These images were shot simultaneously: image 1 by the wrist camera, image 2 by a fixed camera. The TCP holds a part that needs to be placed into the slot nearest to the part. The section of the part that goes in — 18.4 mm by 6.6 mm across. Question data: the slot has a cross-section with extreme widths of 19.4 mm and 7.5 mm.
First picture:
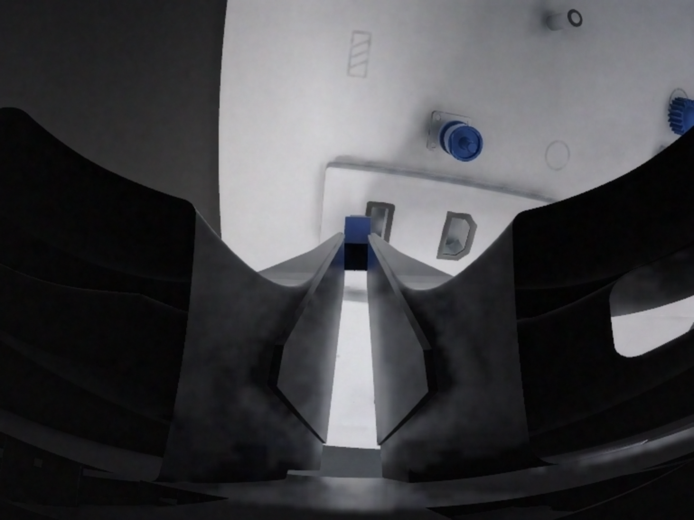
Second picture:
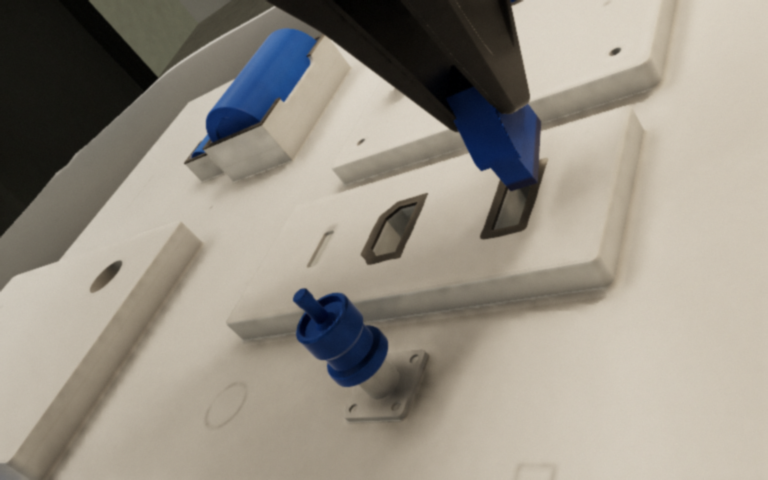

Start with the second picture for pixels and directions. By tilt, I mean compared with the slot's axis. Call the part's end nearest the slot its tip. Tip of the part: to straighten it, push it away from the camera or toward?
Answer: Toward
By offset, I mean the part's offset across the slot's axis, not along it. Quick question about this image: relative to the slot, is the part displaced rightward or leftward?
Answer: It's displaced rightward.
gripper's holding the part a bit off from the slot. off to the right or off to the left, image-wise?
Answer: to the right
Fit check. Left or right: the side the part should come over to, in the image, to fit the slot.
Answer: Left
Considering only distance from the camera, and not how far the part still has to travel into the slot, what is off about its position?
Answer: It is too close to the camera
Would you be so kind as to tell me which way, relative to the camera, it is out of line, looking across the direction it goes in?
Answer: Toward the camera
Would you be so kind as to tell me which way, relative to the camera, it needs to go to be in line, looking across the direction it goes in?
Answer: Away from the camera
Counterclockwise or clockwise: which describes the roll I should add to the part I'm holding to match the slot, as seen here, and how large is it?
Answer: Clockwise, 6°.
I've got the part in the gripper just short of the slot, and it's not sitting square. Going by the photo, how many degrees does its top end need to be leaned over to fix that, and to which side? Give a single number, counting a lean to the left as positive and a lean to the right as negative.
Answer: -4°
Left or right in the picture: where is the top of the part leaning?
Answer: Left
